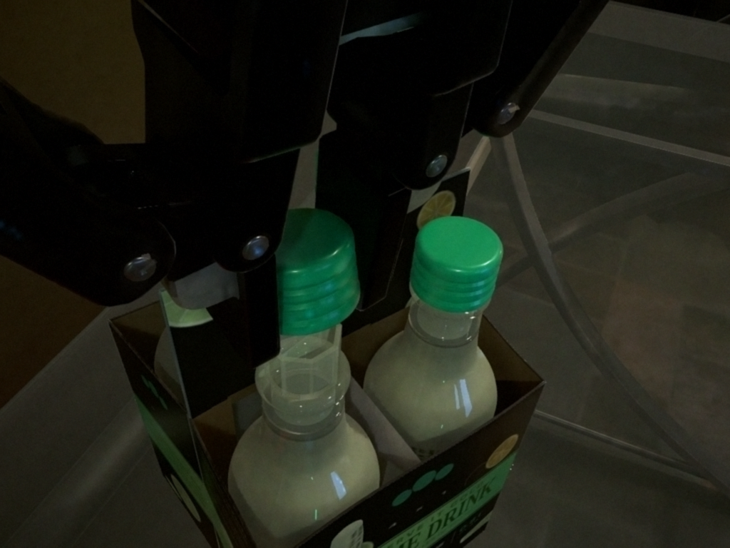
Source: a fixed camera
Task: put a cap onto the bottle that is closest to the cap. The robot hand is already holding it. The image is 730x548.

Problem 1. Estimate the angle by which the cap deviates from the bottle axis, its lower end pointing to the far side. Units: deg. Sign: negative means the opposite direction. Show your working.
If it were straight, the cap would be seen about 44° from end-on
It's seen about 53° from end-on
Its rear end leans 53 - 44 = 9° to the far side, so its lower end points to the near side
Answer: -9
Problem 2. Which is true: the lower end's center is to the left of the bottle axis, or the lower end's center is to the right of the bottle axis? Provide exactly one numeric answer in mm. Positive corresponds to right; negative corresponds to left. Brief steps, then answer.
Lower end at (303, 300), bottle at (302, 332)
Gap along the axis ≈ 17.7 mm
Pushed straight on, it lands at (304, 351)
Its miss has a component of 1.5 px right
Scale that way ≈ 4.07 px/mm
Offset = 1.5 / 4.07 = 0.4 mm
Answer: +0.4
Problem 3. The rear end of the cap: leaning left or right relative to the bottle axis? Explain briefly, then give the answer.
Lower end at (303, 300)
10 mm back along its center line: (297, 264)
If it were straight, that would be at (303, 268)
The difference has a component of 5.8 px left
At about 4.67 px/mm, that's 5.8 / 4.67 = 1.2 mm
Its rear end leans asin(1.2 / 10) = 7° that way, so its lower end points right
Answer: Left
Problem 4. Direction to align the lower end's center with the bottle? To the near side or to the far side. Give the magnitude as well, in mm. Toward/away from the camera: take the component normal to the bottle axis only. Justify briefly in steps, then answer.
Lower end at (303, 300), bottle at (302, 332)
Gap along the axis ≈ 17.7 mm
Pushed straight on, it lands at (304, 351)
Its miss has a component of 19.1 px to the near side
Scale that way ≈ 3.08 px/mm
Offset = 19.1 / 3.08 = 6.2 mm
Answer: Far side, 6.2 mm
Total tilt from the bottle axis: 11°
